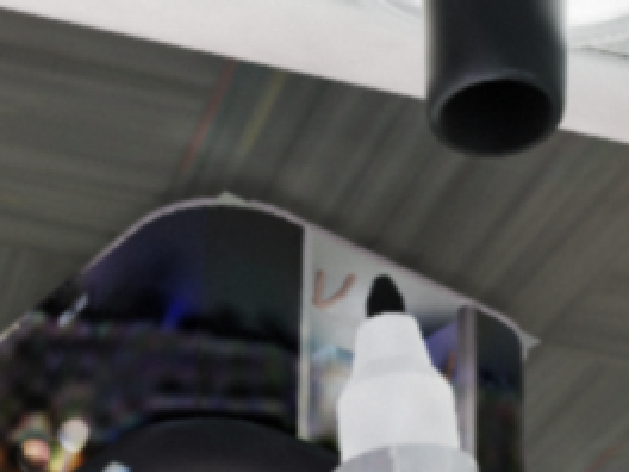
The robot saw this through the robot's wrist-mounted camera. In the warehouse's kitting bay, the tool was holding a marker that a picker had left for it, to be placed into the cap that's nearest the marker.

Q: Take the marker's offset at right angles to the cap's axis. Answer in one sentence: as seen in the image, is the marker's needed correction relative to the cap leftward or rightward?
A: Its needed correction is rightward.

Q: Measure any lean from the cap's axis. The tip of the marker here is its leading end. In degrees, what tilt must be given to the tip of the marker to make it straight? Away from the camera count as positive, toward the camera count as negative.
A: +2°

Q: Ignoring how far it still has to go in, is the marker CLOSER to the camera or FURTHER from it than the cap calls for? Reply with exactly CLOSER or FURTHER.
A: CLOSER

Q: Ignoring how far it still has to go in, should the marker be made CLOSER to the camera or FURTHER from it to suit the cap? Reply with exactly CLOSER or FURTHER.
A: FURTHER

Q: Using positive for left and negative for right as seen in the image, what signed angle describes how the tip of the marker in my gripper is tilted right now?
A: 6°

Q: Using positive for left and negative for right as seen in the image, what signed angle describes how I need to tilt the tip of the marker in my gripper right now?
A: -6°
